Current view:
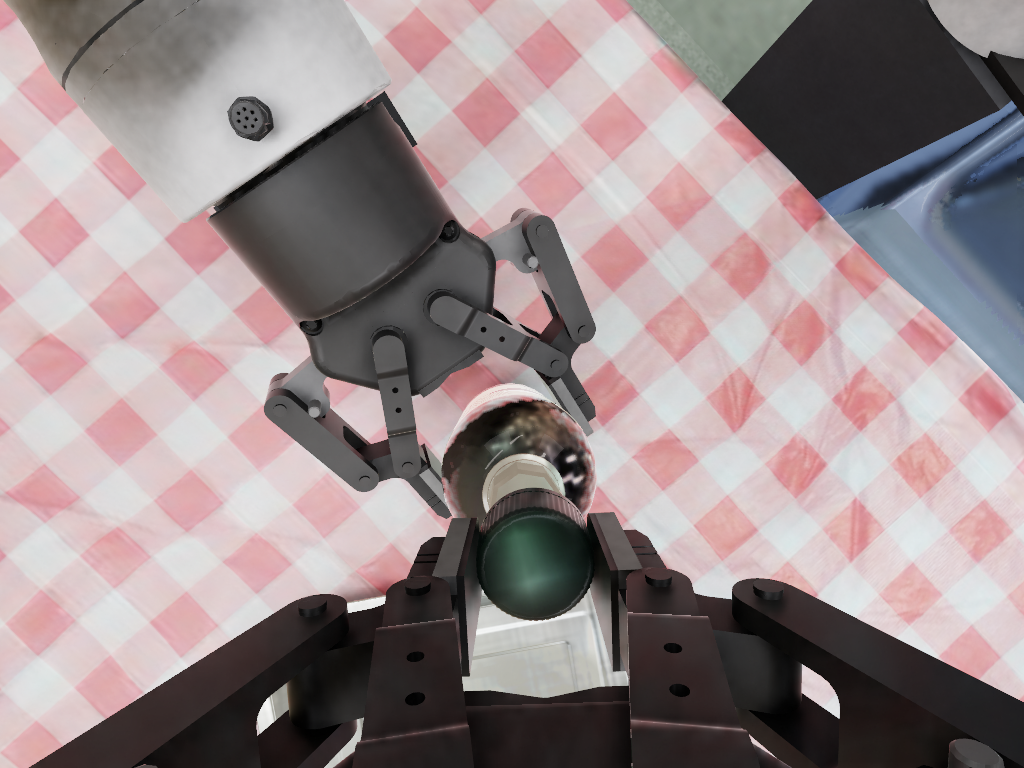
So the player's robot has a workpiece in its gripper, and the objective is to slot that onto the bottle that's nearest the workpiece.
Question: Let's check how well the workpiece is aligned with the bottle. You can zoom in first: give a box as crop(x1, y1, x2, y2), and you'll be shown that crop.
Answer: crop(380, 400, 610, 630)
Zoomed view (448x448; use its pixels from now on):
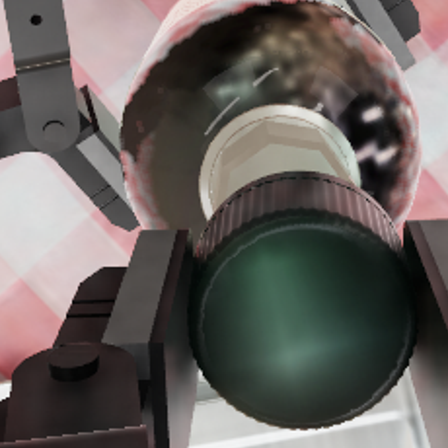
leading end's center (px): (299, 272)
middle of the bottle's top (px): (285, 206)
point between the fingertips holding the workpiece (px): (301, 312)
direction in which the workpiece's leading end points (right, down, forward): [0.01, -0.12, 0.99]

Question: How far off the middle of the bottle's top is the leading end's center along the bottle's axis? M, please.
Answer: Can't tell exactly when looking along the axis: roughly 0.011 to 0.032 m. A side view would help.
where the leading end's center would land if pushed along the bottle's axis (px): (286, 218)
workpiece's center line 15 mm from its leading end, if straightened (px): (308, 309)

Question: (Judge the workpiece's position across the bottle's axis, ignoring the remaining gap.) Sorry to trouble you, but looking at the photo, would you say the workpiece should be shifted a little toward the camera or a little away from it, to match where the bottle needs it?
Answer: toward

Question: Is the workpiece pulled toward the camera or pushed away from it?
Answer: pushed

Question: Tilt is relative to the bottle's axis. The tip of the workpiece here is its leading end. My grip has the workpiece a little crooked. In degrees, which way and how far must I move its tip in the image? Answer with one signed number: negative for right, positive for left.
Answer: 4°

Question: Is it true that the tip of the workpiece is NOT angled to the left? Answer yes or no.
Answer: yes
